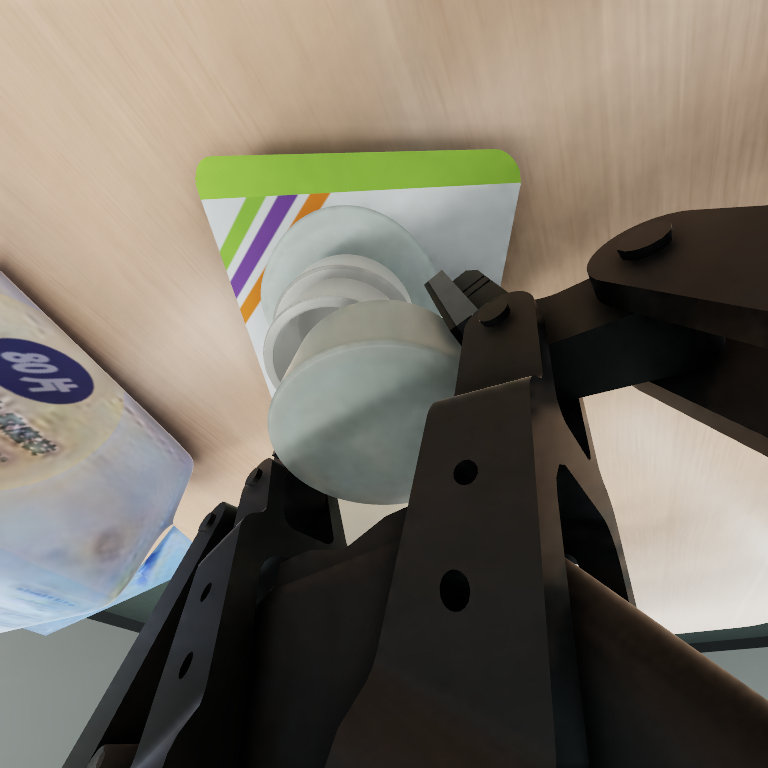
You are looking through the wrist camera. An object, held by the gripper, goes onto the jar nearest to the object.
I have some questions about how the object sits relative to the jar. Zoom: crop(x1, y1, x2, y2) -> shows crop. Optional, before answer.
crop(200, 180, 570, 550)
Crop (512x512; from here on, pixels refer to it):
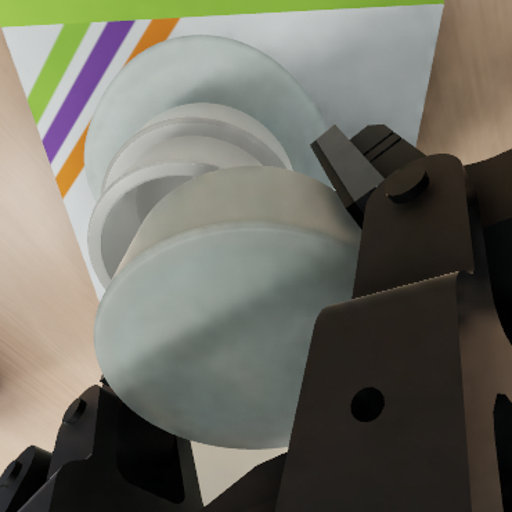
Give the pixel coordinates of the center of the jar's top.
x=190, y=262
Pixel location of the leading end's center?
x=253, y=285
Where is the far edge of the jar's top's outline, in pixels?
x=183, y=336
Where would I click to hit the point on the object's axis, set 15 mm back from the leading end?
x=253, y=332
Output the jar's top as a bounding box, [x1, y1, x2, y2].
[86, 159, 292, 337]
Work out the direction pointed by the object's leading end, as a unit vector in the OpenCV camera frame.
[0.00, -0.58, 0.81]
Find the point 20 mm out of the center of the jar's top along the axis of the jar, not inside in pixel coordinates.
x=172, y=323
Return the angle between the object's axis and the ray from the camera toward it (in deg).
36
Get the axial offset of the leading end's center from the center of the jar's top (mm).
1.9
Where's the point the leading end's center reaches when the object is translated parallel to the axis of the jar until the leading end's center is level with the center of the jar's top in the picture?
x=253, y=280
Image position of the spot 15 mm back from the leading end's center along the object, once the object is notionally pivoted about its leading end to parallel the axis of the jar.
x=252, y=332
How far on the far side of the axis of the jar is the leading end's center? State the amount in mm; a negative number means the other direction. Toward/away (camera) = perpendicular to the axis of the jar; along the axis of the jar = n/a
2.3
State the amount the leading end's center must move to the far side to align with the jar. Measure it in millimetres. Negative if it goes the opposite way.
-2.3
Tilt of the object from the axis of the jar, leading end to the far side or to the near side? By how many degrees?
1 degree to the near side
